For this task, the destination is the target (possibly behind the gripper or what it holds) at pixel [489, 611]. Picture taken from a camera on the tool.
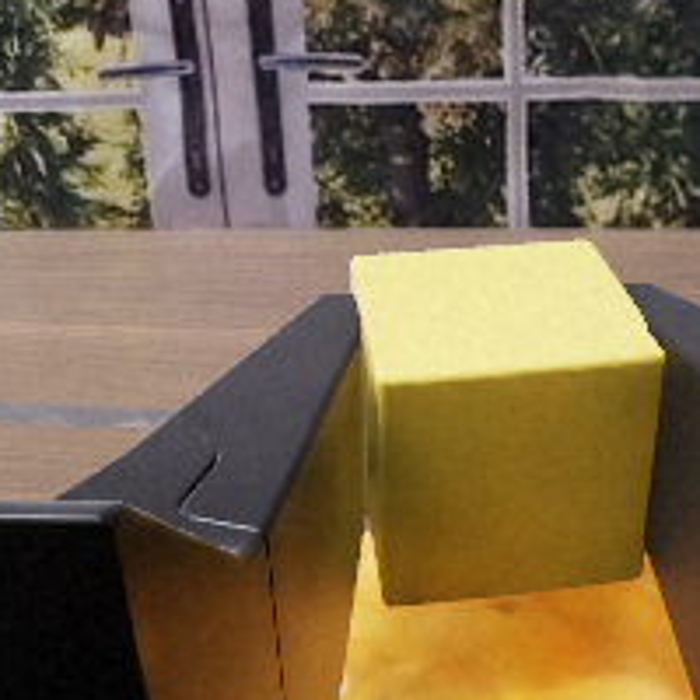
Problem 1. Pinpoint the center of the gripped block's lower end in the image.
[491, 518]
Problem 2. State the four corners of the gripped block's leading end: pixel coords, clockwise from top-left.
[358, 461], [578, 441], [643, 581], [383, 611]
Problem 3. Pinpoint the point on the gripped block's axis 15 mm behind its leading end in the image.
[495, 391]
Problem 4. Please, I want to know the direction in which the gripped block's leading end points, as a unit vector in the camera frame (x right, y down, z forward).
[0.04, 0.91, 0.40]
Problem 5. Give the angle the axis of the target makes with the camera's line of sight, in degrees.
55
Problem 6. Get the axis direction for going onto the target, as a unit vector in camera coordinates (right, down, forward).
[0.05, 0.96, 0.29]
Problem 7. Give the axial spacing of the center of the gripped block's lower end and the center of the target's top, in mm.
9.4
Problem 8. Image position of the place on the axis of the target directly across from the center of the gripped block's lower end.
[490, 533]
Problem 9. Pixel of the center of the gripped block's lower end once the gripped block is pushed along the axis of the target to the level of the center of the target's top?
[491, 595]
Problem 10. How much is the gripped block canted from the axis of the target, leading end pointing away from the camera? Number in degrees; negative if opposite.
7
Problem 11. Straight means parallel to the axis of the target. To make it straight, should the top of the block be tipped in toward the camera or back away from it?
It should be tipped 7 degrees back away from the camera.
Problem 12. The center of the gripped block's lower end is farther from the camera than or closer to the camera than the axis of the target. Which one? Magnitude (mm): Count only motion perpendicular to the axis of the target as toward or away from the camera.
2.8 mm farther
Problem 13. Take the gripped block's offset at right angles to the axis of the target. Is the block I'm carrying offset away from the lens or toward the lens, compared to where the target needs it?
It's offset away from the lens.
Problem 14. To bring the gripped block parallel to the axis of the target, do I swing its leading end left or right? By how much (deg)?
1° right
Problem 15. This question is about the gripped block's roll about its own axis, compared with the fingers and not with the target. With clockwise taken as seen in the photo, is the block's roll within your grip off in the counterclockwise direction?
Yes
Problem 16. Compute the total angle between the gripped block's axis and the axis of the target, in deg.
7
